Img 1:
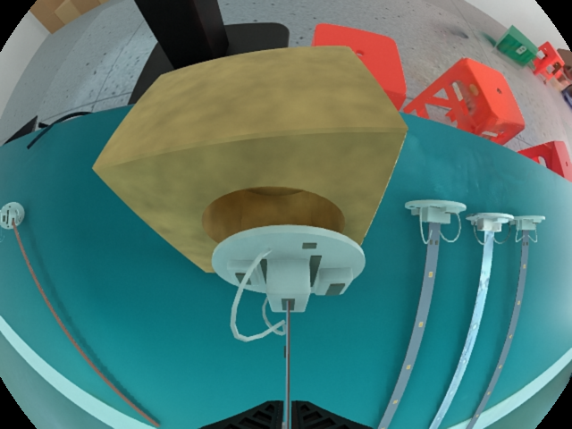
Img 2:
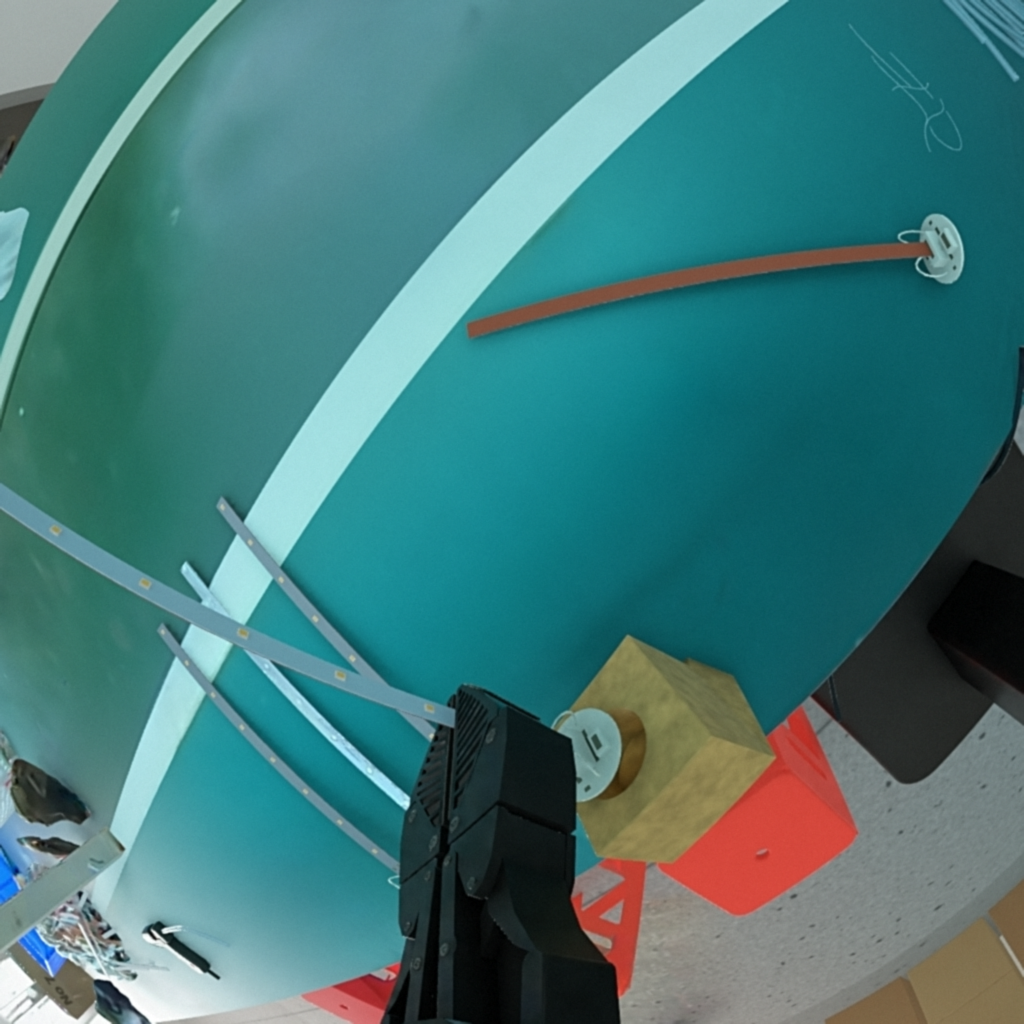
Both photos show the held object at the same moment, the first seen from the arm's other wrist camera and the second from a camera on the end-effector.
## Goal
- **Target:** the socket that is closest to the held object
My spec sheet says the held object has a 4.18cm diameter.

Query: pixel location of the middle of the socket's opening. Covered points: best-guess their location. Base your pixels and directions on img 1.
(273, 231)

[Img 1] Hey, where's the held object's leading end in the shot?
(288, 266)

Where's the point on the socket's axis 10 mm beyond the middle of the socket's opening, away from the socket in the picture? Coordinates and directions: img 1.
(272, 262)

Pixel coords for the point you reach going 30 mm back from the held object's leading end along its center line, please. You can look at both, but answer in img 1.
(287, 376)

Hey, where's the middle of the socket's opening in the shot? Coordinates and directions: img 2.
(609, 753)

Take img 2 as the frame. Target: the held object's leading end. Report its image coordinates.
(584, 755)

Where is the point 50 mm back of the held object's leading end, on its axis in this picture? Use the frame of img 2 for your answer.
(492, 730)

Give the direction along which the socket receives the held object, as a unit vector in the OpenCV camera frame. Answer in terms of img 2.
[0.81, 0.48, 0.35]

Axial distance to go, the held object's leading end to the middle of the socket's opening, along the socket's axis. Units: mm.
11.4 mm

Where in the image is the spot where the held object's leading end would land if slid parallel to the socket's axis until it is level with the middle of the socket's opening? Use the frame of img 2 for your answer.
(603, 760)

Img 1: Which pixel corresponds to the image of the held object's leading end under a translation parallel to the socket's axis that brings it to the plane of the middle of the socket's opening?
(287, 230)

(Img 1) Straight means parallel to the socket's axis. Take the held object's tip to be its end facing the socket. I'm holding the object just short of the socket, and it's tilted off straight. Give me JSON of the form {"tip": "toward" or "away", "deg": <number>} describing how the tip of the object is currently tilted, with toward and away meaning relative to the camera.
{"tip": "away", "deg": 5}

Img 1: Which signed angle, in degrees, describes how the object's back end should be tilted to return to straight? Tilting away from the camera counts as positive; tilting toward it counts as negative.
+5°

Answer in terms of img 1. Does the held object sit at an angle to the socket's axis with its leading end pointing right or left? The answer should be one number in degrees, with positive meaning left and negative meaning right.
-1

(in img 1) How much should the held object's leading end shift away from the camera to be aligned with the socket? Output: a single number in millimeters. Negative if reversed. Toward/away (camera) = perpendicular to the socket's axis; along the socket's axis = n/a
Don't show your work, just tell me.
0.8

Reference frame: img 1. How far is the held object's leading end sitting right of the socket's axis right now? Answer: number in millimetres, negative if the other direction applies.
4.4

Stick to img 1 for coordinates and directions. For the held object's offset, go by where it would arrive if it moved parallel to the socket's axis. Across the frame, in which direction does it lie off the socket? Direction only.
right
